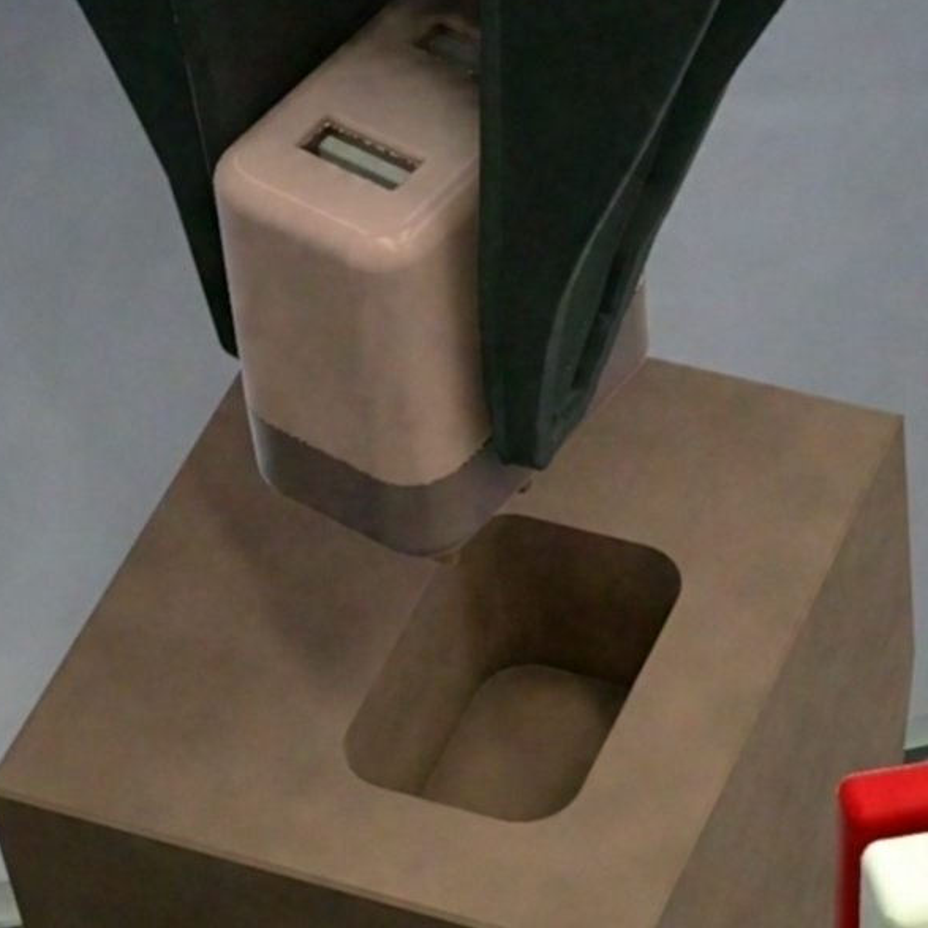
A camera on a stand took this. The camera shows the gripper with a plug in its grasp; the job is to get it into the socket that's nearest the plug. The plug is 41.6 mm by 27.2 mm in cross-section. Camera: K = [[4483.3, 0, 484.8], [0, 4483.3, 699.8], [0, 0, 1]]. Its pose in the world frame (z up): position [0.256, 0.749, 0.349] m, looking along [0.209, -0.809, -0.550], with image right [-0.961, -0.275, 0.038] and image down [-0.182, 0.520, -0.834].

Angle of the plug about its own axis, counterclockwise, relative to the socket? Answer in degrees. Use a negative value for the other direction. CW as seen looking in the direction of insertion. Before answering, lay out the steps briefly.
Across its leading end, its midline runs from (449, 509) to (494, 532)
Matched to the socket, that would run from (445, 513) to (498, 527)
So it's rolled about 15° clockwise
Final answer: -15
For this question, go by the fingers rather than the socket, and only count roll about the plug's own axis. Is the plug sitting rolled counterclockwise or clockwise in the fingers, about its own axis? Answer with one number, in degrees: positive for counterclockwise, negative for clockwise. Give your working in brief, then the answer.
Across its leading end, its midline runs from (449, 509) to (494, 532)
Square in the fingers, that would run from (446, 512) to (497, 529)
So it's rolled about 9° clockwise
Final answer: -9
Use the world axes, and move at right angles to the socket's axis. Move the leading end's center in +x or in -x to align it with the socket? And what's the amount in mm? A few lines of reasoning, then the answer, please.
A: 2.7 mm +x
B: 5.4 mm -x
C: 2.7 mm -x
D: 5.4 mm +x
Move right ≈ 2.2 mm, along [-0.92, -0.35, 0.17]
Move away from the camera ≈ -1.8 mm, along [0.38, -0.89, 0.26]
x: 2.2 × -0.92 + -1.8 × 0.38 = -2.7 mm
Final answer: C
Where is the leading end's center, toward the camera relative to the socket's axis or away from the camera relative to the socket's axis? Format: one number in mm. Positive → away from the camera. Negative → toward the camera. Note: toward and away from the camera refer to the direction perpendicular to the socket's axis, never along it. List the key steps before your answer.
Leading end at (472, 520), socket at (514, 663)
Gap along the axis ≈ 22.5 mm
Pushed straight in, it lands at (493, 654)
Its miss has a component of 12.0 px away from the camera
Scale that way ≈ 6.68 px/mm
Offset = 12.0 / 6.68 = 1.8 mm
Final answer: +1.8
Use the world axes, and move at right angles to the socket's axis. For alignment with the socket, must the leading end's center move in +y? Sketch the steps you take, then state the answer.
Move right ≈ 2.2 mm, along [-0.92, -0.35, 0.17]
Move away from the camera ≈ -1.8 mm, along [0.38, -0.89, 0.26]
y: 2.2 × -0.35 + -1.8 × -0.89 = 0.8 mm
Final answer: yes
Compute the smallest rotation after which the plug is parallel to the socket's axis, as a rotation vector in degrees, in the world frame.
[-1, 0, 0]
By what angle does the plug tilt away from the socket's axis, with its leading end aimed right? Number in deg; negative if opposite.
-1
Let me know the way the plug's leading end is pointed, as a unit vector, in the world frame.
[-0.05, -0.29, -0.95]
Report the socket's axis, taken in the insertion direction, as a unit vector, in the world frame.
[-0.06, -0.31, -0.95]
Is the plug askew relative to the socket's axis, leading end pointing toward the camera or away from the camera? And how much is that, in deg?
1° toward
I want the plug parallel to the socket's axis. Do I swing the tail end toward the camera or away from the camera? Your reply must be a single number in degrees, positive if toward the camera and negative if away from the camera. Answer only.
+1
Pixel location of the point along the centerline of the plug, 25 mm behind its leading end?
(449, 358)
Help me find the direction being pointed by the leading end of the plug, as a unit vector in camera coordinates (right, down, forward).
[0.09, 0.65, 0.75]
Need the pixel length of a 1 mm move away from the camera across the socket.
6.7
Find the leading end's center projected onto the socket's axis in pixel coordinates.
(494, 529)
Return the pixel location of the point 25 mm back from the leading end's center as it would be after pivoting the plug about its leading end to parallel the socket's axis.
(447, 360)
